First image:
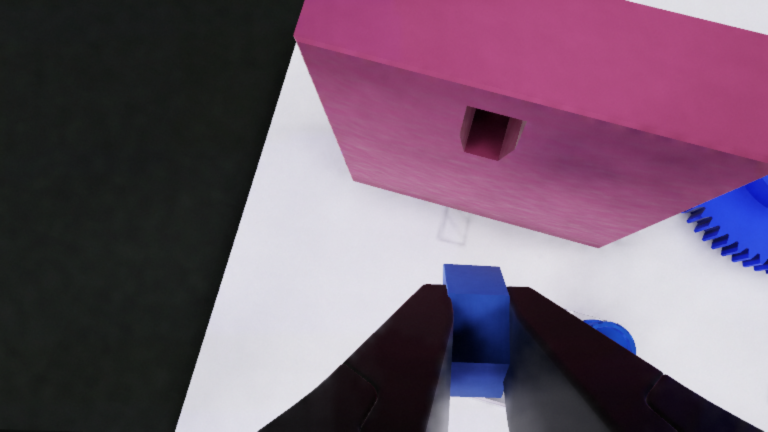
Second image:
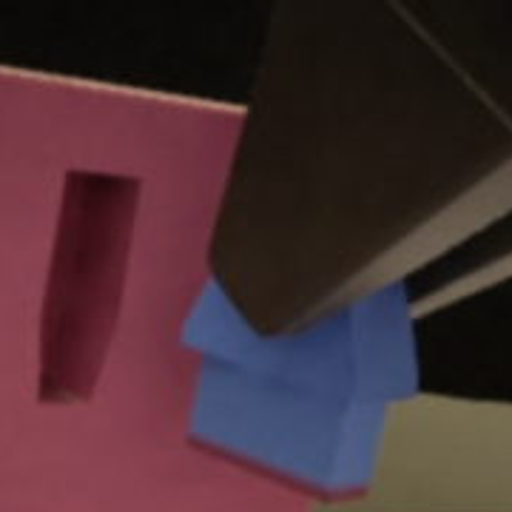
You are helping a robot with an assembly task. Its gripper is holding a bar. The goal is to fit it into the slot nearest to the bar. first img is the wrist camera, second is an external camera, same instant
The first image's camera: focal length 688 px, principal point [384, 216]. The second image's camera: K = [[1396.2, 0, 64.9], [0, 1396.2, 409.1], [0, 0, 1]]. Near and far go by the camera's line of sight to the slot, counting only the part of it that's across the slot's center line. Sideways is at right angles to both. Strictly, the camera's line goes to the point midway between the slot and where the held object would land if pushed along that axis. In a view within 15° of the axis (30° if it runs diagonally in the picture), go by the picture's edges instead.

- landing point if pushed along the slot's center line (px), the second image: [110, 266]
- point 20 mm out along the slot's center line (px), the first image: [458, 247]
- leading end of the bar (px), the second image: [215, 316]
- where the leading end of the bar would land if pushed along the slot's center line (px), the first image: [506, 136]

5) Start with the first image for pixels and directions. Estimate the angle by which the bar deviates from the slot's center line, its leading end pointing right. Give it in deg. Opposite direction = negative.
-15
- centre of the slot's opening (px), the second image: [84, 291]
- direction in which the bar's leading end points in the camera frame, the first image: [0.02, -0.98, 0.19]
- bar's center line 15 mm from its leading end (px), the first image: [472, 356]

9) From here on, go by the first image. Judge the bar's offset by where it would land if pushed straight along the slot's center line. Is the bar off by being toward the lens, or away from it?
Toward the lens, 3.0 mm.
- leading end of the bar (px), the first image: [472, 263]
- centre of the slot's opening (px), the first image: [488, 137]

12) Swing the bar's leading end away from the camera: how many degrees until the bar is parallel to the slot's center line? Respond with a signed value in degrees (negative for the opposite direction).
-1

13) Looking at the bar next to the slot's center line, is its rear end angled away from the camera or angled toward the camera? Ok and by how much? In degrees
1° toward
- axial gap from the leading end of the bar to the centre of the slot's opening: 22.4 mm
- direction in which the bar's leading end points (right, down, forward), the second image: [-0.66, -0.28, 0.70]

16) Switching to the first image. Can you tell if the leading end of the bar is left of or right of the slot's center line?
right

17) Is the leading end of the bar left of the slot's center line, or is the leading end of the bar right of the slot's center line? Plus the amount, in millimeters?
2.8 mm right
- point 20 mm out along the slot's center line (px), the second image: [174, 338]
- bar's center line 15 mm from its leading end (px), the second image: [334, 353]

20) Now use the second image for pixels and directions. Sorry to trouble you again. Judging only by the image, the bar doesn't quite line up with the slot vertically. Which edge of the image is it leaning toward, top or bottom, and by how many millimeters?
Top, 3.8 mm

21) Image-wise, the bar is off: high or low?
High
